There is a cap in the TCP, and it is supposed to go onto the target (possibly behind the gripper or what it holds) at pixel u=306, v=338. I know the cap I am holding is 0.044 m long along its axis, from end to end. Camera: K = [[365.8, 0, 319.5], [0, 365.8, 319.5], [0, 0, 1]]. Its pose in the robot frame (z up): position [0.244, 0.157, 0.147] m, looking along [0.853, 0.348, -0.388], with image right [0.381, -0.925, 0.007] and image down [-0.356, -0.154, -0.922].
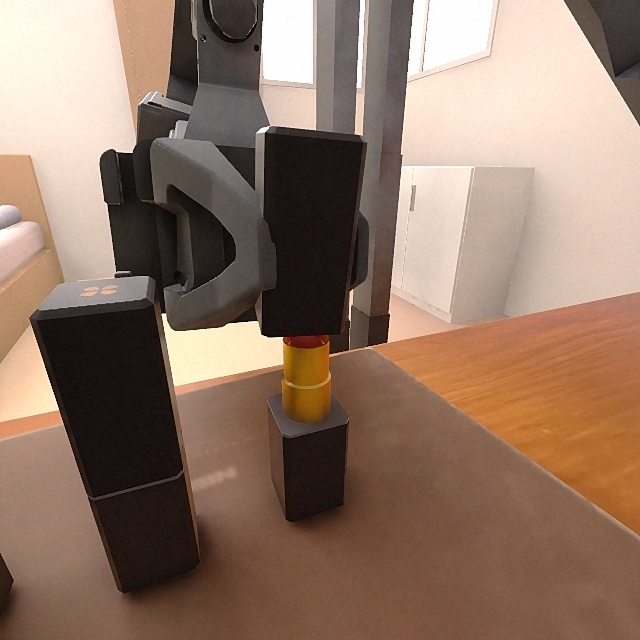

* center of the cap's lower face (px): (297, 317)
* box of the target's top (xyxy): [282, 329, 329, 349]
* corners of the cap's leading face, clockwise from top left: (253, 303), (324, 301), (346, 334), (261, 338)
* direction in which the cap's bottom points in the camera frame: [-0.08, 0.90, 0.42]
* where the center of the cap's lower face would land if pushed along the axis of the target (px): (297, 344)
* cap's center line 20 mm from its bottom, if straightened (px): (295, 241)

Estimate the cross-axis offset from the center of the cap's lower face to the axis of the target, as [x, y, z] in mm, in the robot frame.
[4.5, -0.5, 0.0]

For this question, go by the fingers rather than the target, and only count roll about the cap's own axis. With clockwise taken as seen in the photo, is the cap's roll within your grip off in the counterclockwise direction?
No

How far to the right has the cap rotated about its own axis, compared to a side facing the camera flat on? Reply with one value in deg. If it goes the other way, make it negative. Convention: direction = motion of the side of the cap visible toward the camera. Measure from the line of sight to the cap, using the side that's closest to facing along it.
13

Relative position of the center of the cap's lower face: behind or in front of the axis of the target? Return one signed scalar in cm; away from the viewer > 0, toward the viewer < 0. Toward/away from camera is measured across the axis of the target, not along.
-0.4

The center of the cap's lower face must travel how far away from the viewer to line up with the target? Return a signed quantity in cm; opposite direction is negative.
0.4

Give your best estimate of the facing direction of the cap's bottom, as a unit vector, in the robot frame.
[0.01, 0.09, -1.00]

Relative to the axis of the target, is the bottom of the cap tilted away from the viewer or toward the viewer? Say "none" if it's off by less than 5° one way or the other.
none

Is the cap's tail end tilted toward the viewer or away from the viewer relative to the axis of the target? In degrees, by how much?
3° toward

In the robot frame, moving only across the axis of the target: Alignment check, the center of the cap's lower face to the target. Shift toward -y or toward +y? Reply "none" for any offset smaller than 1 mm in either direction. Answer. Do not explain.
none

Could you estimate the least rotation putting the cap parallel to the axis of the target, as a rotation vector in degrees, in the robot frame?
[-5, 1, 0]

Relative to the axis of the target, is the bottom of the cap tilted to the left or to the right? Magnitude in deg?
4° left

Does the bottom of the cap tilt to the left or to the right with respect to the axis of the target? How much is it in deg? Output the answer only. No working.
4° left
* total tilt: 5°
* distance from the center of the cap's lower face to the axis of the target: 0.5 cm
